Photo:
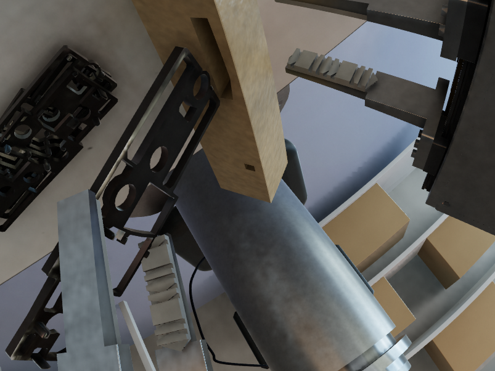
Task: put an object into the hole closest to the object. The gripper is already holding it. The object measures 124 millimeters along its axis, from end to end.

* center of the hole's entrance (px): [215, 62]
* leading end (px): [204, 71]
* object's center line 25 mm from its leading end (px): [172, 128]
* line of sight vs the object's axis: 68 degrees
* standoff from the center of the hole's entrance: 3.6 mm
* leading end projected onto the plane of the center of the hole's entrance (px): [208, 64]
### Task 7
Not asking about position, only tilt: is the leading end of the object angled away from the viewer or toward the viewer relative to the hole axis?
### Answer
toward
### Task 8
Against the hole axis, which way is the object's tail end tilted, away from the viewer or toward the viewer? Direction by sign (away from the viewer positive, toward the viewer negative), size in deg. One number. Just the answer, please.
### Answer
13
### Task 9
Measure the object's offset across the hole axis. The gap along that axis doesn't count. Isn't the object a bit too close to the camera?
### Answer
No
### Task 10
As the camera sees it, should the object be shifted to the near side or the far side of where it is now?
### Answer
the near side
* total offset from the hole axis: 4.2 mm
